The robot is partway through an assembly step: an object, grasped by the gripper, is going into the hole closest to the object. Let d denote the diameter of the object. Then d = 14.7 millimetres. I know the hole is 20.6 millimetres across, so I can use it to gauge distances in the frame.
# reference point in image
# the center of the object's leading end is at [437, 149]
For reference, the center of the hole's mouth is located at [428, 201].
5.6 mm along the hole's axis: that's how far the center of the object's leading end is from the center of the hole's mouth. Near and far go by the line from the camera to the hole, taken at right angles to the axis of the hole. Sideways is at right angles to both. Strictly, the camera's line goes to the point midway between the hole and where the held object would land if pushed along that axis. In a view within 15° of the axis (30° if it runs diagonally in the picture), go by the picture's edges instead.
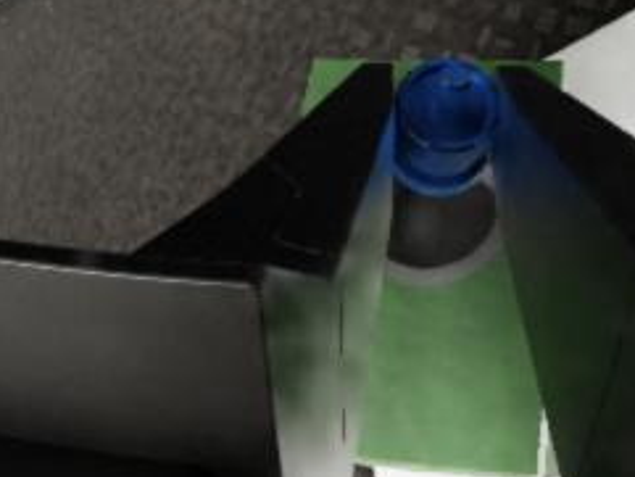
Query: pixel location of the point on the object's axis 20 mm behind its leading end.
[453, 84]

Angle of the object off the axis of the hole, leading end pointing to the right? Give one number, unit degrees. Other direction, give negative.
-14

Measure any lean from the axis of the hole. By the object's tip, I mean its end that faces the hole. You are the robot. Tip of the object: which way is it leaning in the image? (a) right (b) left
b

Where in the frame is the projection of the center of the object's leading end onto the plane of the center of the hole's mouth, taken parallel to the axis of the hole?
[443, 164]

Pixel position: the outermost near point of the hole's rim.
[455, 262]

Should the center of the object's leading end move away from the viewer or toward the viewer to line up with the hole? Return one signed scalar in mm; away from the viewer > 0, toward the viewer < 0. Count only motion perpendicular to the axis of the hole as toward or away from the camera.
-5

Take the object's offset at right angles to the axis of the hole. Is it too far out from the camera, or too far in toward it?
Too far out from the camera, 5 mm.

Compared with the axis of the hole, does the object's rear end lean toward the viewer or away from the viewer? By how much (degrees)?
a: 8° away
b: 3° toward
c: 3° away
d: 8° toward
d

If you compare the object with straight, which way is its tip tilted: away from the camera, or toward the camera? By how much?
Away from the camera, 8 degrees

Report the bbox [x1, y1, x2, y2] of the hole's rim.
[360, 138, 499, 268]
